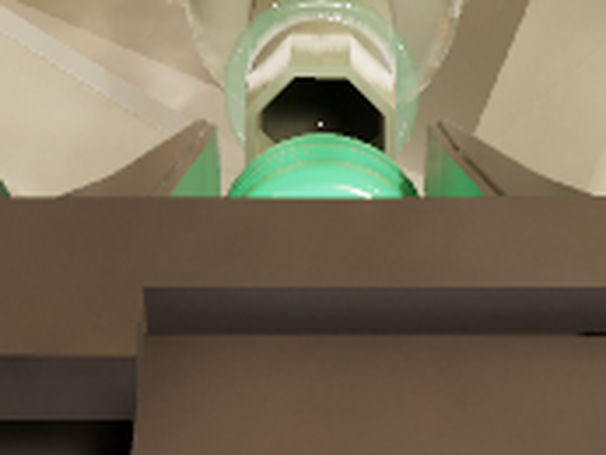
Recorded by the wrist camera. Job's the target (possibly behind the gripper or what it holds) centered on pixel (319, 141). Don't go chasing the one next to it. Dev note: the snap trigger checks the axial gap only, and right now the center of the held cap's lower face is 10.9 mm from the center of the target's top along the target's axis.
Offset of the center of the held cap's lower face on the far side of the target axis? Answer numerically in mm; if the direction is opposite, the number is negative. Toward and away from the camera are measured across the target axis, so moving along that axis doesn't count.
8.2
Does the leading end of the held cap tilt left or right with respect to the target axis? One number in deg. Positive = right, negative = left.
-1
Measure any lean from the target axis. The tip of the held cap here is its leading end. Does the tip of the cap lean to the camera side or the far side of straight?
It leans to the far side, by 10°.
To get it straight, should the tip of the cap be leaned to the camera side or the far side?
Lean it 10° to the camera side.
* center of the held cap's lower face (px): (323, 250)
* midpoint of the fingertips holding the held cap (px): (314, 151)
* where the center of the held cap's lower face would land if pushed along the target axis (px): (323, 207)
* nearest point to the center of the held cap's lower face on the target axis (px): (319, 179)
